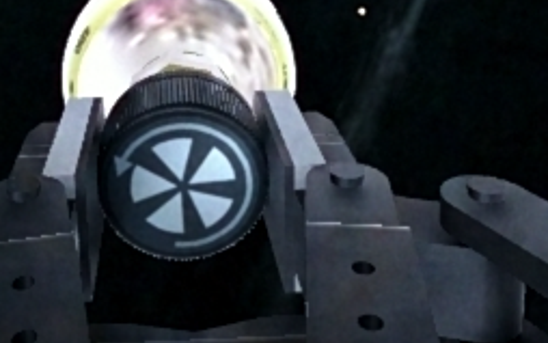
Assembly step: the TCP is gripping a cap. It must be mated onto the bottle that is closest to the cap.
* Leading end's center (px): (181, 143)
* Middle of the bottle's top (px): (181, 116)
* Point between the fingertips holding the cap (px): (180, 151)
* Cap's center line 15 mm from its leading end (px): (183, 182)
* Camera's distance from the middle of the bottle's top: 16.6 cm
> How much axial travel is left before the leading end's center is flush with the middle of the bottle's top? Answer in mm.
Unclear when looking along the axis: probably 2 to 20 mm. A look from the side would settle it.
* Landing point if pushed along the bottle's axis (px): (180, 131)
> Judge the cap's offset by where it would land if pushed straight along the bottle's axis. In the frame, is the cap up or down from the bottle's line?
It's down from the line in the frame.
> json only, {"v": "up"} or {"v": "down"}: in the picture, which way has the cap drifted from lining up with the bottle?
{"v": "down"}
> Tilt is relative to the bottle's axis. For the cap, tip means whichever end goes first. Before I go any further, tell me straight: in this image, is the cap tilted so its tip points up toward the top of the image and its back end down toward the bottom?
Yes
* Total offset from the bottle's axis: 3 mm
